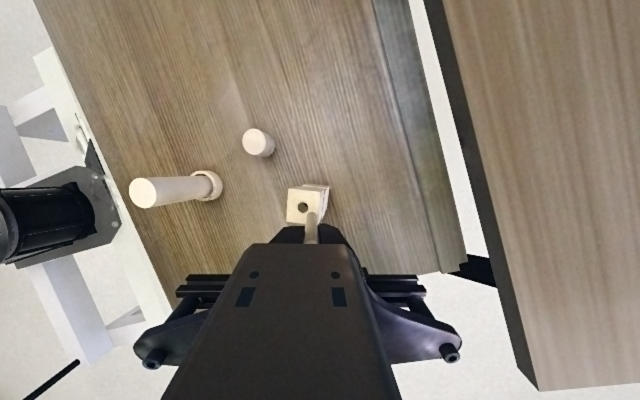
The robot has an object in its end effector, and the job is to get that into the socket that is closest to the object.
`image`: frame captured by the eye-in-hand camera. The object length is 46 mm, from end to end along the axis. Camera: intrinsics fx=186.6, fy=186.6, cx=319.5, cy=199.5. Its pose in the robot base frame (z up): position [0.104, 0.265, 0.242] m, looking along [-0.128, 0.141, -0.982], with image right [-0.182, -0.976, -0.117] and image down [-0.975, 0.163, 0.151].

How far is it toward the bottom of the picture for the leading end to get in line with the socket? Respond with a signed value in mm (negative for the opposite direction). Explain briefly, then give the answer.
Leading end at (311, 216), socket at (302, 207)
Gap along the axis ≈ 12.1 mm
Pushed straight in, it lands at (313, 213)
Its miss has a component of 5.4 px toward the bottom of the picture
Scale that way ≈ 1.12 px/mm
Offset = 5.4 / 1.12 = 4.8 mm
=> -4.8
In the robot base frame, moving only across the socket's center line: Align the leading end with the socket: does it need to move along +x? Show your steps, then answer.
Move right ≈ -9.8 mm, along [-0.18, -0.98, 0.00]
Move toward the bottom of the picture ≈ -4.8 mm, along [-0.98, 0.18, 0.00]
x: -9.8 × -0.18 + -4.8 × -0.98 = 6.5 mm
=> yes
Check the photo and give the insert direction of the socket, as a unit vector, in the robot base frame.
[0.00, 0.00, -1.00]
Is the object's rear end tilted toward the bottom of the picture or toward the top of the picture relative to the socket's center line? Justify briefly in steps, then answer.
Leading end at (311, 216)
30 mm back along its center line: (311, 233)
If it were straight, that would be at (304, 227)
The difference has a component of 6.4 px toward the bottom of the picture
At about 1.47 px/mm, that's 6.4 / 1.47 = 4.4 mm
Its rear end leans asin(4.4 / 30) = 8° that way, so its leading end points toward the top of the picture
=> down
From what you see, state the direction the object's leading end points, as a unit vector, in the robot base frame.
[0.17, 0.12, -0.98]
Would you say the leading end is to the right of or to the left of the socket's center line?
right
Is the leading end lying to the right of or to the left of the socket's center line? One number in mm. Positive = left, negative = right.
-9.8
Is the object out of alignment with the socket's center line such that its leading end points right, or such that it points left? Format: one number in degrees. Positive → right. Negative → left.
-9
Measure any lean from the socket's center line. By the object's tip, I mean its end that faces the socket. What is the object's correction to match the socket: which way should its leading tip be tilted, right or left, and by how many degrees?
Right, 9 degrees
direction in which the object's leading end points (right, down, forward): [-0.03, -0.29, 0.96]
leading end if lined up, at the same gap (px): (299, 210)
